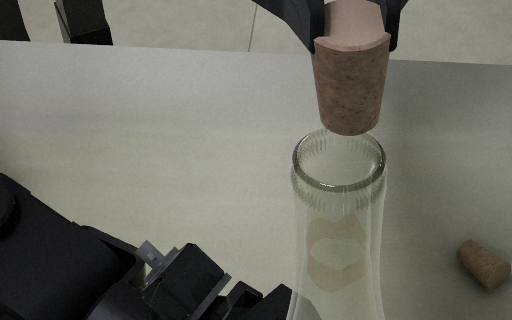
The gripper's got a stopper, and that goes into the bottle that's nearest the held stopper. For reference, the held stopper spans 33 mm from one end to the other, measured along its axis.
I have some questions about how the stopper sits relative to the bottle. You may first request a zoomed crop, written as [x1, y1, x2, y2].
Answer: [230, 0, 470, 240]
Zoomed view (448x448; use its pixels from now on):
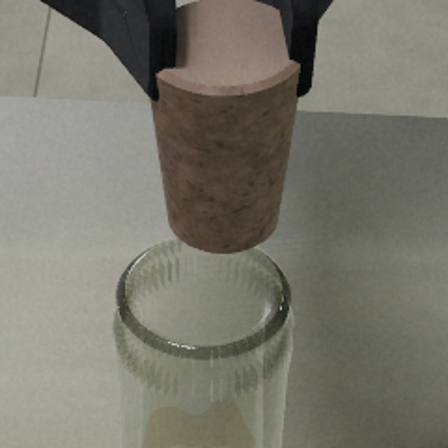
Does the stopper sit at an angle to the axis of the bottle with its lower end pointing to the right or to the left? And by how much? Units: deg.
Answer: 1 deg right
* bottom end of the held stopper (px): x=223, y=220
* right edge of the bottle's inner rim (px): x=273, y=291
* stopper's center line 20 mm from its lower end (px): x=223, y=117
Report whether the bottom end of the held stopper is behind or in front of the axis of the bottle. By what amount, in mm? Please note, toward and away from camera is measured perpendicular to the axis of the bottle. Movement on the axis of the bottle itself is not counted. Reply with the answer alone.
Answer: 2 mm behind
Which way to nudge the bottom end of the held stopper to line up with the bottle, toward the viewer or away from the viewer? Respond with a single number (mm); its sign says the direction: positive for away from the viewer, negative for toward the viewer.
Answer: -2
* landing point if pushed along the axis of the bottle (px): x=220, y=283
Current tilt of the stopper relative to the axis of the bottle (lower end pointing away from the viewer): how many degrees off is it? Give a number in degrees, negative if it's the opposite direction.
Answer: -1
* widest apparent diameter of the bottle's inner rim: 139 px
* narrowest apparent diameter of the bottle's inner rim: 97 px
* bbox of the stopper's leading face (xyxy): [167, 184, 278, 257]
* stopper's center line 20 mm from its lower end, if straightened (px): x=226, y=118
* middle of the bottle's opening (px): x=203, y=289
